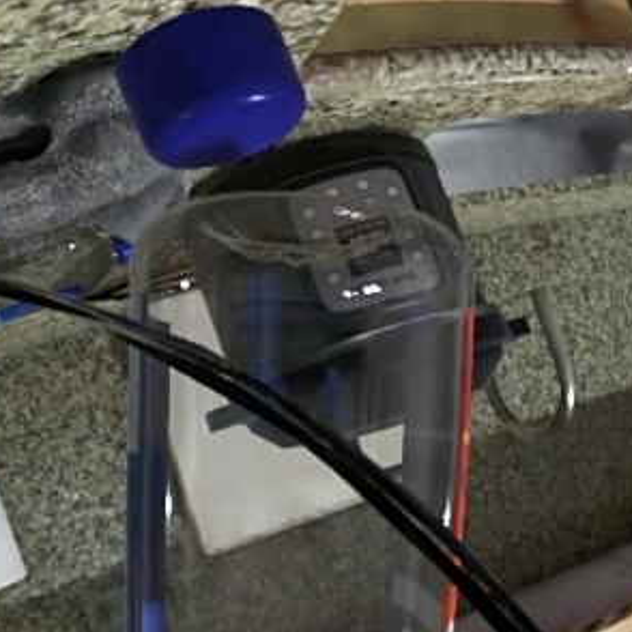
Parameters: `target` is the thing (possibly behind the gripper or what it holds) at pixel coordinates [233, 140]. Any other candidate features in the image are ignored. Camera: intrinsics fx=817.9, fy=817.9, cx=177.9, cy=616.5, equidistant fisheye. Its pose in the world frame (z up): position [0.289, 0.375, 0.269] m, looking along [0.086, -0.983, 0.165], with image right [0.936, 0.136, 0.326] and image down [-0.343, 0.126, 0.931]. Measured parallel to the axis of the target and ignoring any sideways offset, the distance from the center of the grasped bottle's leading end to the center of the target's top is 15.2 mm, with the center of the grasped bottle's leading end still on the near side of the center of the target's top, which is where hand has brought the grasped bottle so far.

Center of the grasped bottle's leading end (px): (299, 222)
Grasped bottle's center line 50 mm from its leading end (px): (291, 478)
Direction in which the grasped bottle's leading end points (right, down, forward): [0.02, -0.97, -0.24]
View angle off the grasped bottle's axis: 76 degrees
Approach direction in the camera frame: [-0.33, -0.93, -0.16]
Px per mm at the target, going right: 5.6
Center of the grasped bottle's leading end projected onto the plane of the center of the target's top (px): (272, 153)
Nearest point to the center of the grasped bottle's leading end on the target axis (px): (263, 214)
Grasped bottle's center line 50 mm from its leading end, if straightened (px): (385, 467)
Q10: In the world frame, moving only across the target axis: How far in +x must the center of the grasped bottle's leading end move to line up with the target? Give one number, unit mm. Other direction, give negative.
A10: -10
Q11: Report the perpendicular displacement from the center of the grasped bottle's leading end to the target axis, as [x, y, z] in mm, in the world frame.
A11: [-10.5, 11.5, 0.0]
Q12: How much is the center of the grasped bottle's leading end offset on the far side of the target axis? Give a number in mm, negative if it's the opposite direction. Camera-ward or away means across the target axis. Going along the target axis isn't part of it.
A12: 14
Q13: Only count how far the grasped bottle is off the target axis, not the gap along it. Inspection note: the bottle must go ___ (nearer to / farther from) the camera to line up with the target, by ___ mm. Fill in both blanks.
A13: Nearer to, 14 mm
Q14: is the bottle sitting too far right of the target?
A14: yes
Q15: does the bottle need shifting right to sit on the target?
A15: no
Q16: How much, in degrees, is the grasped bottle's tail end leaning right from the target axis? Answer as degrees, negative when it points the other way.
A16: -21
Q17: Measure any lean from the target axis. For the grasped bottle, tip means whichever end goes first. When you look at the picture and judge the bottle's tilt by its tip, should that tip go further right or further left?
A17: The tip should go further left.
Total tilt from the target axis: 21 degrees
